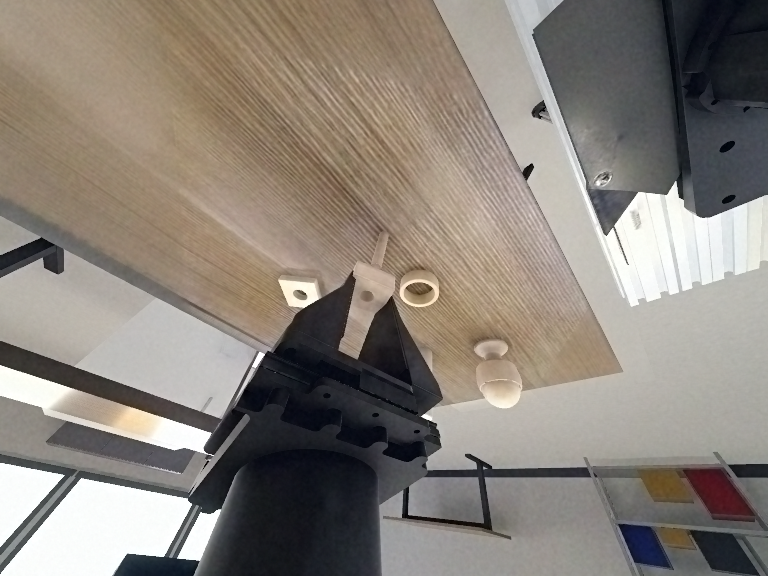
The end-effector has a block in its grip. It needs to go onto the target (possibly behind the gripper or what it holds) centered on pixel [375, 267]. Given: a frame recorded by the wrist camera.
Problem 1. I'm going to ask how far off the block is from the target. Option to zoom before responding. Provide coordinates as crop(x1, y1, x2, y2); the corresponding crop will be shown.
crop(330, 240, 430, 340)
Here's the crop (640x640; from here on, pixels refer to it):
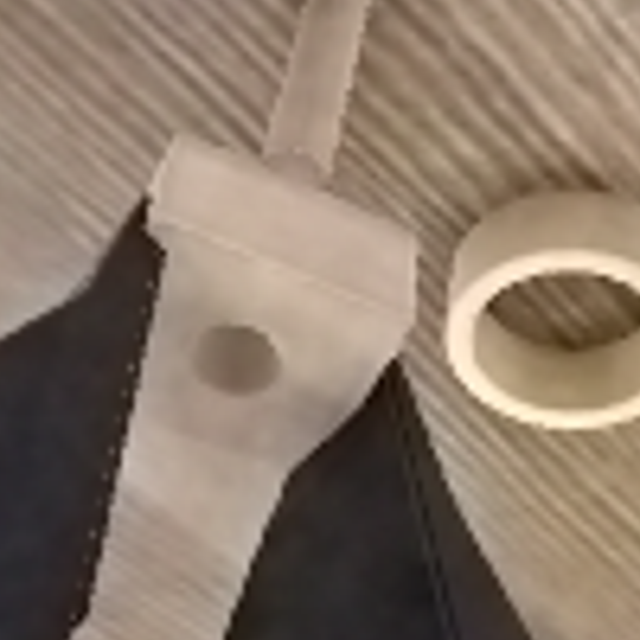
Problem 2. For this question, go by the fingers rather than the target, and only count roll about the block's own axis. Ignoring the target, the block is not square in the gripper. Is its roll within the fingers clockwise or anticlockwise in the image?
Anticlockwise
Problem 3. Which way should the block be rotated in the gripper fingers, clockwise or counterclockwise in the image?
Clockwise
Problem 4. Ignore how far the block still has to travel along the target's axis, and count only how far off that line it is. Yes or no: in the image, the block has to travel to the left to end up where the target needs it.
No
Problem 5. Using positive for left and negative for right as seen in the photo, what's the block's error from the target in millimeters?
+1.5 mm
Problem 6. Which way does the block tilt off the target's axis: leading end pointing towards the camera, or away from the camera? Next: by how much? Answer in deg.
3° away
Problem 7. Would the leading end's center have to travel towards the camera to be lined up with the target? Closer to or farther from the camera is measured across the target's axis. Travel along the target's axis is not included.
yes
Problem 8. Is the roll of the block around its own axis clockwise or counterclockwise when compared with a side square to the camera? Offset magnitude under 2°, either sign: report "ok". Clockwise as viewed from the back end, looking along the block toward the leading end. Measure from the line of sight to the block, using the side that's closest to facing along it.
clockwise
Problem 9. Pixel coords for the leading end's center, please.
(254, 270)
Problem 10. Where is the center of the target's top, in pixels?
(291, 177)
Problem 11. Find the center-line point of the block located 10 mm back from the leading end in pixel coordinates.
(243, 326)
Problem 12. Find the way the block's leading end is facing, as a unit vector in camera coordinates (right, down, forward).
[0.08, -0.64, 0.76]
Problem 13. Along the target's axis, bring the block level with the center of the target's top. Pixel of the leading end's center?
(274, 192)
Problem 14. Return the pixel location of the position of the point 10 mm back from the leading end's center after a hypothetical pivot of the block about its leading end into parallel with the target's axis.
(238, 329)
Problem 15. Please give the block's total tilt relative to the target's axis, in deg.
4
